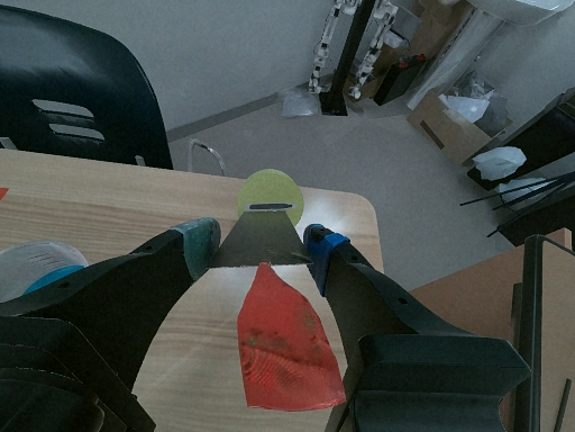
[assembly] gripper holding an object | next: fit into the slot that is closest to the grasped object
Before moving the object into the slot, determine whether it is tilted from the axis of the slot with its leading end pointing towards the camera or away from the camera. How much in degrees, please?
Away, 8°
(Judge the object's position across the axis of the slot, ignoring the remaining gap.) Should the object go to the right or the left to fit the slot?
It should go to the right.
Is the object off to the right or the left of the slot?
It's off to the left.
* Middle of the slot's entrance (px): (271, 206)
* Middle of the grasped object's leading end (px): (264, 211)
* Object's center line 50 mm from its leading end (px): (265, 219)
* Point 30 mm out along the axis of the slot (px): (272, 213)
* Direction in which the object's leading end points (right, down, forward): [-0.11, -0.16, 0.98]
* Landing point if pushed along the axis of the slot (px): (264, 206)
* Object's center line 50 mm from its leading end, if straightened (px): (265, 227)
